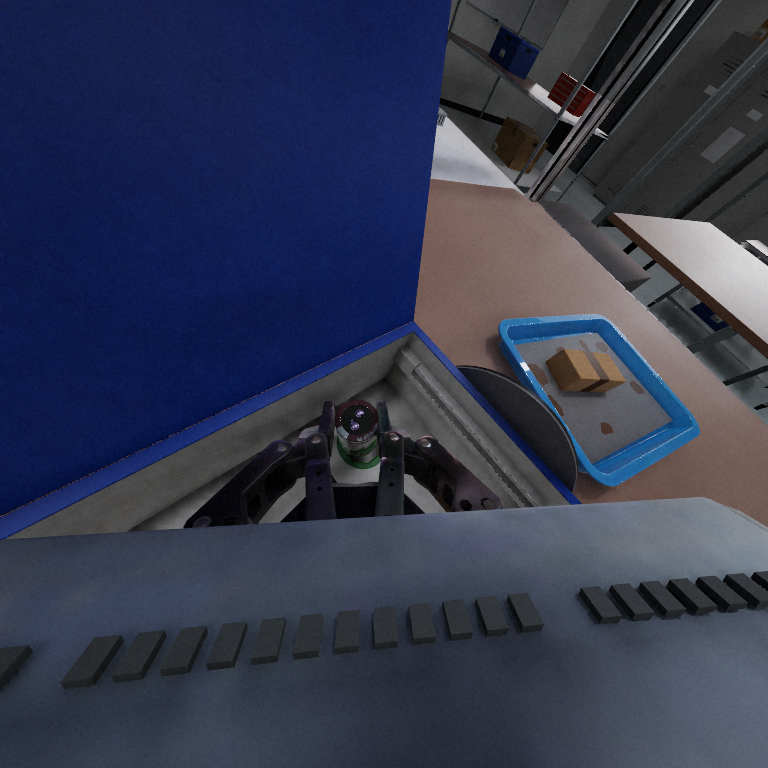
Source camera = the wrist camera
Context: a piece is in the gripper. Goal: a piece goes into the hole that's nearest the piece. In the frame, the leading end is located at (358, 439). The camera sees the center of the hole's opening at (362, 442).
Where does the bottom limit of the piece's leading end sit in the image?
(357, 457)
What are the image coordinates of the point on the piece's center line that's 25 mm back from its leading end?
(357, 429)
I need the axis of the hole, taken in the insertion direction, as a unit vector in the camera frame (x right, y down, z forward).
[-0.32, 0.49, 0.81]
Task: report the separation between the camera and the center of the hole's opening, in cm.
23.6 cm
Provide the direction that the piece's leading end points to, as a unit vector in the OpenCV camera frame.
[-0.06, 0.47, 0.88]
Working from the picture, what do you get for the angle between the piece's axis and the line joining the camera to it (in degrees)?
16.6
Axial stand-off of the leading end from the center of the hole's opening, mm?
6.2 mm
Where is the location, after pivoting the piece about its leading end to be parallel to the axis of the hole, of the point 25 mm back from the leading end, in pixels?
(366, 428)
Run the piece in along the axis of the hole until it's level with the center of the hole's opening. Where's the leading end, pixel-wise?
(357, 441)
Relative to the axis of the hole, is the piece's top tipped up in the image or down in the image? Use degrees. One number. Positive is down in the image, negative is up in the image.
3.1
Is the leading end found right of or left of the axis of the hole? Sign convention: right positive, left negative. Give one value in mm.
-4.6
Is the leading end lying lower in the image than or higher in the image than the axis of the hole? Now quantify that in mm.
0.9 mm higher
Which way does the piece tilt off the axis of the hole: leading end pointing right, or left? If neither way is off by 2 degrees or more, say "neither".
Right
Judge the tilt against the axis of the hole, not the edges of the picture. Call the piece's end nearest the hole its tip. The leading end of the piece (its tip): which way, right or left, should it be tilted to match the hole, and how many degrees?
Left, 15.3°
